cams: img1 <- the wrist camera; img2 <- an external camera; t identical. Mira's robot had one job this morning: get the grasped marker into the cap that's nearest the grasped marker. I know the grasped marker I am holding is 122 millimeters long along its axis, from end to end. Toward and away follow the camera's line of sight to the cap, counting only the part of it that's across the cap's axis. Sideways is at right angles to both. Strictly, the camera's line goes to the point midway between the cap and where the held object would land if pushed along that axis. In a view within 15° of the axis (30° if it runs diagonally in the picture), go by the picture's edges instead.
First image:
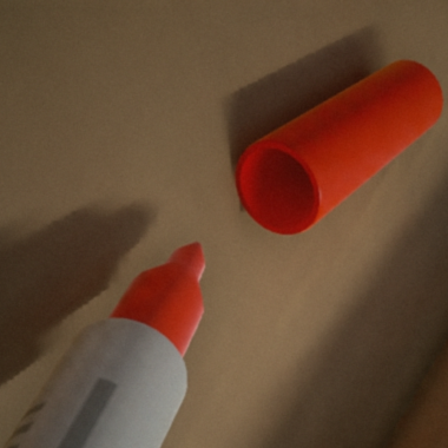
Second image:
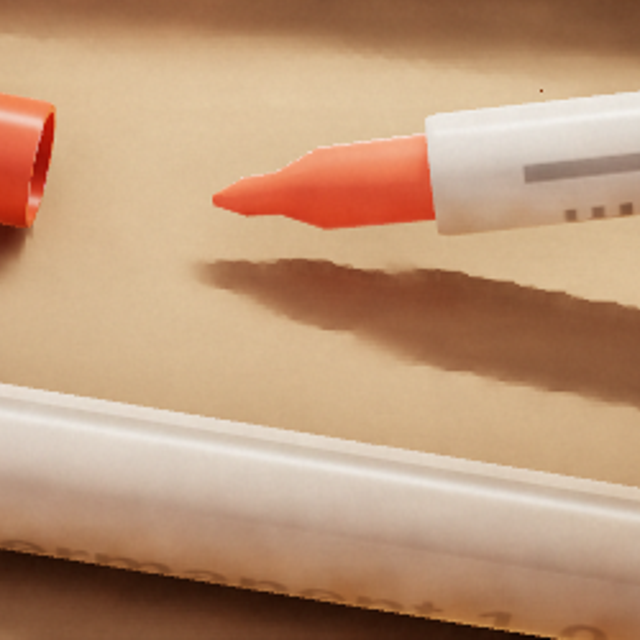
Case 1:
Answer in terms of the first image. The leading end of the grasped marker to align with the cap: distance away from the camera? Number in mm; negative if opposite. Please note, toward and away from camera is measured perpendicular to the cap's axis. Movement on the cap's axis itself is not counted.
-0.4
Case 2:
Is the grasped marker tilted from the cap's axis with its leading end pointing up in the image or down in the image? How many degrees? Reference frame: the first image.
15° up
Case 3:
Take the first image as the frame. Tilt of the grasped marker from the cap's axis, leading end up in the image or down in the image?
Up
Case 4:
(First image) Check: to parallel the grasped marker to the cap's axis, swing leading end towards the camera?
Yes
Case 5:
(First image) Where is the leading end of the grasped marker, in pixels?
(197, 245)
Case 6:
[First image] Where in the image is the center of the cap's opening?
(276, 189)
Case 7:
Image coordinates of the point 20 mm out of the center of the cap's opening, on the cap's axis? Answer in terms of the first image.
(176, 259)
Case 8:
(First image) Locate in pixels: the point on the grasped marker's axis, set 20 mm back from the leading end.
(131, 364)
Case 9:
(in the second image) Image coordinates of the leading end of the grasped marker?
(213, 200)
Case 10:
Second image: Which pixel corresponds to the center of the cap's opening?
(41, 165)
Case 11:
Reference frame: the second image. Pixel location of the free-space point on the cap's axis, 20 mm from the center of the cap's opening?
(256, 208)
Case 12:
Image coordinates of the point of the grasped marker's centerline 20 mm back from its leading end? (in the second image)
(431, 176)
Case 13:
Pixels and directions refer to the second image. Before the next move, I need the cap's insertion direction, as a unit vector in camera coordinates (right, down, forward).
[-0.98, -0.20, 0.01]
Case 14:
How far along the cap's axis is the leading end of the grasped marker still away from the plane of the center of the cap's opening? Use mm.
16.0 mm
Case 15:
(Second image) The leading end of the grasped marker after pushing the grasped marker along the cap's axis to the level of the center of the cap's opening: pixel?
(41, 166)
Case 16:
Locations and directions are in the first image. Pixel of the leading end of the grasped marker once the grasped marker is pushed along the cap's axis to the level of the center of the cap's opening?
(275, 191)
